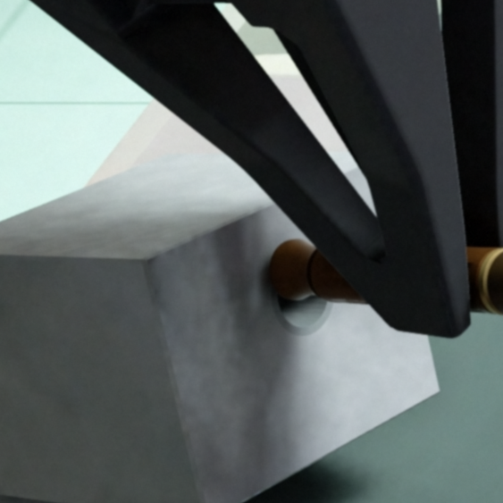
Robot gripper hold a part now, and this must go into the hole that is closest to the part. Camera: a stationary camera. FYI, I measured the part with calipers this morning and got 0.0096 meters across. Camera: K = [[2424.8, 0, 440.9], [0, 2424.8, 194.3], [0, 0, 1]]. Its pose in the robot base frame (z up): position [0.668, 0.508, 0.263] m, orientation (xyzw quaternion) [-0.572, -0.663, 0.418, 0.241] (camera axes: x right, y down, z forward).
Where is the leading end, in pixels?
(290, 269)
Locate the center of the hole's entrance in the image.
(303, 291)
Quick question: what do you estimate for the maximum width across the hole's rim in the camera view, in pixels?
71 px
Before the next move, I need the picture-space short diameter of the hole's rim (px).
51 px
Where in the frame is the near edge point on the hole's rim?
(277, 290)
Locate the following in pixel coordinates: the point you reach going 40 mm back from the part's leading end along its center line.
(467, 279)
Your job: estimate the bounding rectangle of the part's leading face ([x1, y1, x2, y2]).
[267, 238, 314, 299]
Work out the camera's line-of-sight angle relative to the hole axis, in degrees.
44°
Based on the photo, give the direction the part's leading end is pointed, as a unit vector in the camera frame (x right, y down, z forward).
[-0.68, -0.01, 0.73]
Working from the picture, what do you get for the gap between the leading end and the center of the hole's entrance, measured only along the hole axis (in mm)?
1.4 mm
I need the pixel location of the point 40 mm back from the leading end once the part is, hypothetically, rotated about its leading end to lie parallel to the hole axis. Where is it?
(482, 275)
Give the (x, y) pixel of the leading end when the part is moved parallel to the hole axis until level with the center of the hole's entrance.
(284, 268)
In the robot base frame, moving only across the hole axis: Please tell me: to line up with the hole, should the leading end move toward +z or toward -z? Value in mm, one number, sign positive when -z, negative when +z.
5.1
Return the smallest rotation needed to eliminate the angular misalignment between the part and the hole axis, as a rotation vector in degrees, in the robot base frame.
[-2, 0, 4]
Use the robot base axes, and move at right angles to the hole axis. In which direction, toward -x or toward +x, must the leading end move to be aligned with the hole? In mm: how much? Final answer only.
-x, 1.0 mm
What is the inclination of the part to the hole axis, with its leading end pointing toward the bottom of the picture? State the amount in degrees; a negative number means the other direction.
-1
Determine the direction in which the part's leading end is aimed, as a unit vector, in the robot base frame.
[-0.44, -0.86, -0.27]
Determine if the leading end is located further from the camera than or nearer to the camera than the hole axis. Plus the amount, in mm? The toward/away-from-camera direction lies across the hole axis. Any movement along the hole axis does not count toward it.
nearer, 4.2 mm
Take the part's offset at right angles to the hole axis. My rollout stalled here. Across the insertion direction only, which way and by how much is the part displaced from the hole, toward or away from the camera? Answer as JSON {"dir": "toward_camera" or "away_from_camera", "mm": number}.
{"dir": "toward_camera", "mm": 4.2}
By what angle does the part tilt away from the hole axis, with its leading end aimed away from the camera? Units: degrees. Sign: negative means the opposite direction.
5
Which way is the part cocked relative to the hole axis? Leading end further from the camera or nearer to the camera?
further
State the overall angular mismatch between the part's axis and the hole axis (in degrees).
5°
